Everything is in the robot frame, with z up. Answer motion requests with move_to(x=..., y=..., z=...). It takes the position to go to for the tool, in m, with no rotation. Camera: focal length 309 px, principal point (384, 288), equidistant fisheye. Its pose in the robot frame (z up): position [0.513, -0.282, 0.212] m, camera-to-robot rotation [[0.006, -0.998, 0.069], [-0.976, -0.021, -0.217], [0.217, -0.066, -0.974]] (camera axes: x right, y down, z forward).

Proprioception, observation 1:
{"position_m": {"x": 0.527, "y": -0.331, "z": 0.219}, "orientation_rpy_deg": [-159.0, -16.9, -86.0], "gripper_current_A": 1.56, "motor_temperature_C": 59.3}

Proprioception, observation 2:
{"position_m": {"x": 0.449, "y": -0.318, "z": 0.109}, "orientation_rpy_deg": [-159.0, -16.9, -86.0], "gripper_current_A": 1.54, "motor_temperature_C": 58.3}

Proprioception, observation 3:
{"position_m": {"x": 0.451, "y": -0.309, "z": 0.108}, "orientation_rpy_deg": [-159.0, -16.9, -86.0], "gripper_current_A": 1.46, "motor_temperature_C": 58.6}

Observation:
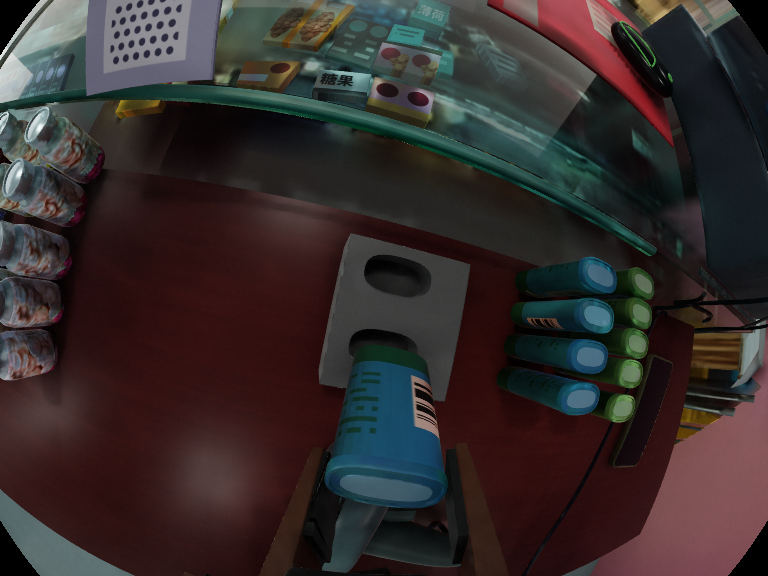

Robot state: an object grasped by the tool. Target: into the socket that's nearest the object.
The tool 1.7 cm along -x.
move_to(x=0.434, y=-0.309, z=0.108)
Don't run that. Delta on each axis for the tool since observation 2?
{"x": 0.002, "y": 0.009, "z": -0.001}
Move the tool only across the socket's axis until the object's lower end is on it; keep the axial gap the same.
move_to(x=0.457, y=-0.309, z=0.108)
